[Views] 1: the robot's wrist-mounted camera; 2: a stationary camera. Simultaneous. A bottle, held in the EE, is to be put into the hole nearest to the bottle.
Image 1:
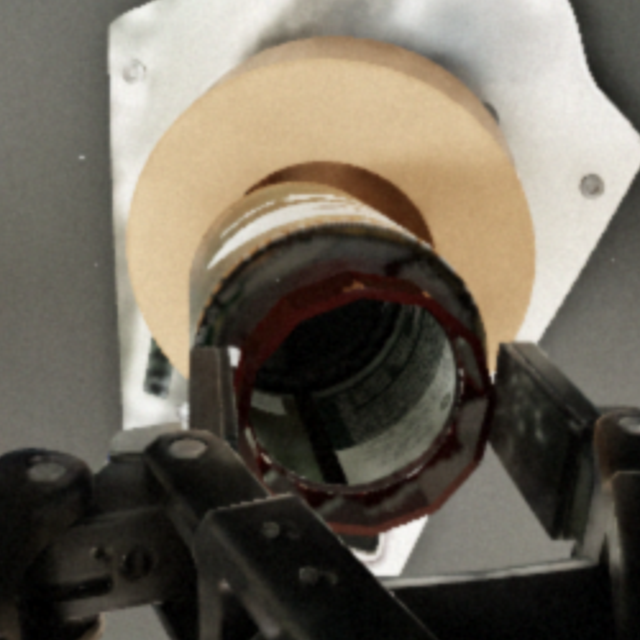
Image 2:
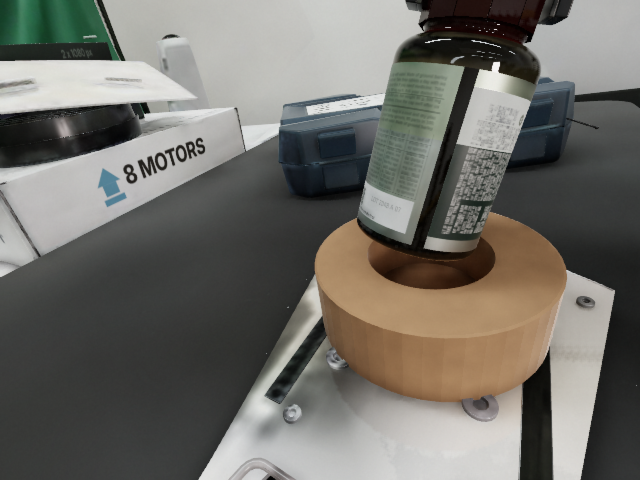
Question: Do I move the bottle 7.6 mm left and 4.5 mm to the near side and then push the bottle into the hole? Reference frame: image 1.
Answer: Not yet. That move goes the wrong way. Tilt the bottle's rear end 11 degrees left and 16 degrees to the far side, pivoting on its leading end. Move the bottle 7.6 mm right and 4.5 mm to the near side. Then push it straight in.
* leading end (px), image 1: [294, 285]
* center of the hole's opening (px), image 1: [326, 266]
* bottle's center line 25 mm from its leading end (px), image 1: [305, 305]
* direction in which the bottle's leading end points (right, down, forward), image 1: [-0.03, -0.12, 0.99]
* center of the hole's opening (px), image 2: [428, 251]
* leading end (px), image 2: [412, 238]
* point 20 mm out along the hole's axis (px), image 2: [428, 219]
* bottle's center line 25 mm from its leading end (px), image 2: [425, 193]
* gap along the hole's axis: 9.9 mm
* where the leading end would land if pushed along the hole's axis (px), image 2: [412, 253]
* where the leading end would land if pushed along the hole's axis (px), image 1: [299, 272]
